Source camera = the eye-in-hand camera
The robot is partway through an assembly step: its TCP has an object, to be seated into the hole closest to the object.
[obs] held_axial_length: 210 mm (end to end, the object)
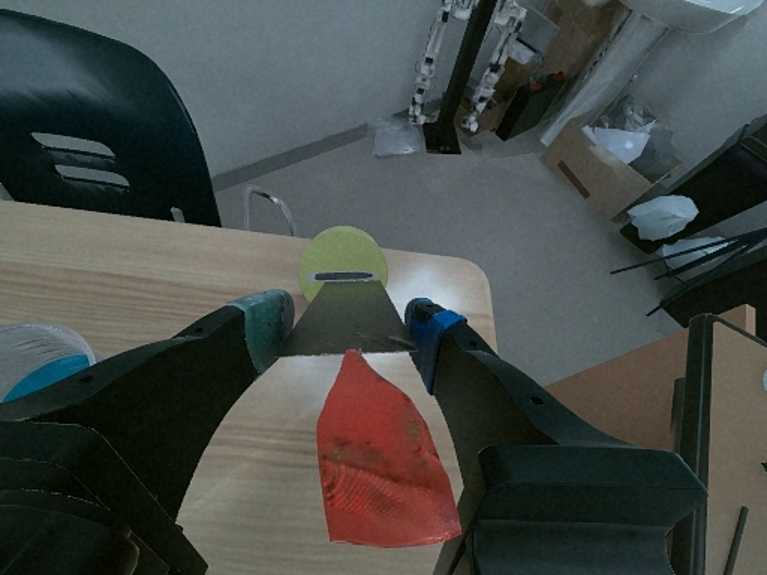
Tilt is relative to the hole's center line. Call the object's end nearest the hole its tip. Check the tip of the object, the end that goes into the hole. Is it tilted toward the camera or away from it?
Away from it
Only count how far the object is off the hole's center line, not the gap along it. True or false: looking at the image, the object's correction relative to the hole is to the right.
False
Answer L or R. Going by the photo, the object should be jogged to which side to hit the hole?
L
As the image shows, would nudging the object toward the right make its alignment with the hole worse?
Yes
